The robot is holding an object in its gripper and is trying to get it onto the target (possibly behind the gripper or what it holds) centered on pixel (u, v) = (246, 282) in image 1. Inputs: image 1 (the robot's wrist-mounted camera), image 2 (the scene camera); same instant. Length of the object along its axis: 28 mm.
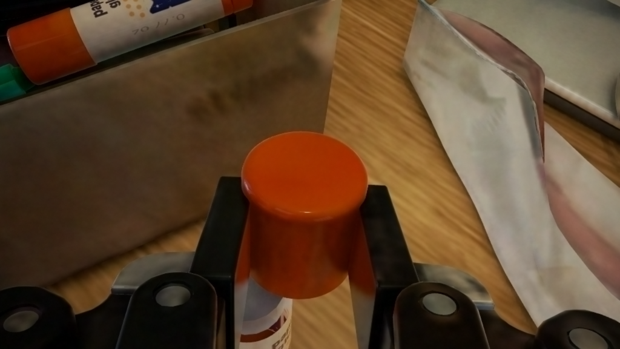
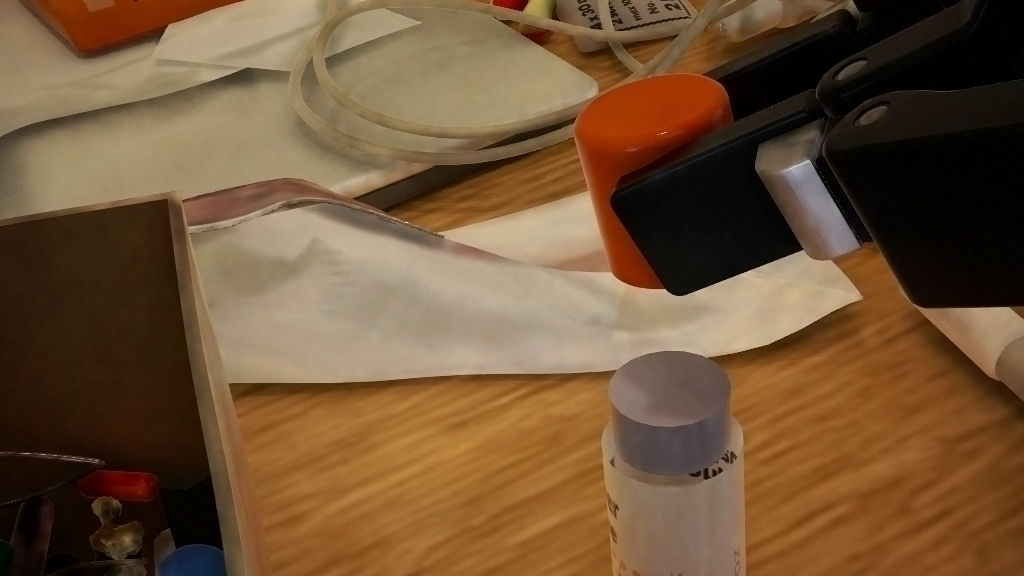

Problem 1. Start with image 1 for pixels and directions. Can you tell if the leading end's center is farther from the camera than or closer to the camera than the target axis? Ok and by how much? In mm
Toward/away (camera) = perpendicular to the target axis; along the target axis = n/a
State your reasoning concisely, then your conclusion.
Image 1: leading end at [298, 252], target at [246, 282]
Image 2: leading end at [683, 249], target at [669, 387]
Let g be the gap along the axis, d the offset away from image 1's camera, and s the offset to the right in image 1
s ≈ 13.3 mm
In image 1 it looks 5.3 mm out along the axis: 0.4 g + 0.91 d - 0.1 s = 5.3
In image 2 it looks 23.8 mm out along the axis: 0.79 g + 0.1 d + 0.61 s = 23.8
Solving: g = 20.1 mm, d = -1.5 mm
Answer: 1.5 mm closer
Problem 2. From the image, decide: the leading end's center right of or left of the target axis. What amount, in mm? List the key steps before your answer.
Leading end at [298, 252], target at [246, 282]
Gap along the axis ≈ 20.1 mm
Pushed straight on, it lands at [295, 285]
Its miss has a component of 48.9 px right
Scale that way ≈ 3.68 px/mm
Offset = 48.9 / 3.68 = 13.3 mm
Answer: 13.3 mm right
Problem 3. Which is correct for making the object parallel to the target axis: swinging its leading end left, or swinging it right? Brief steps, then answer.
Leading end at [298, 252]
20 mm back along its center line: [303, 195]
If it were straight, that would be at [301, 209]
The difference has a component of 3.8 px right
At about 4.71 px/mm, that's 3.8 / 4.71 = 0.8 mm
Its upper end leans asin(0.8 / 20) = 2° that way, so its leading end points left
Answer: right
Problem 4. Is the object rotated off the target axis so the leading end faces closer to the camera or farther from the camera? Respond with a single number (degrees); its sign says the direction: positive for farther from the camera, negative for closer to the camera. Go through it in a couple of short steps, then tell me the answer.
Leading end at [298, 252]
20 mm back along its center line: [303, 195]
If it were straight, that would be at [301, 209]
The difference has a component of 14.4 px farther from the camera
At about 4.01 px/mm, that's 14.4 / 4.01 = 3.6 mm
Its upper end leans asin(3.6 / 20) = 10° that way, so its leading end points closer to the camera
Answer: -10
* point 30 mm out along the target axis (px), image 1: [240, 228]
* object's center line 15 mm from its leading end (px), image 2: [665, 173]
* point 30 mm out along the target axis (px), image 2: [661, 242]
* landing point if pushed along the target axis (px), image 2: [687, 342]
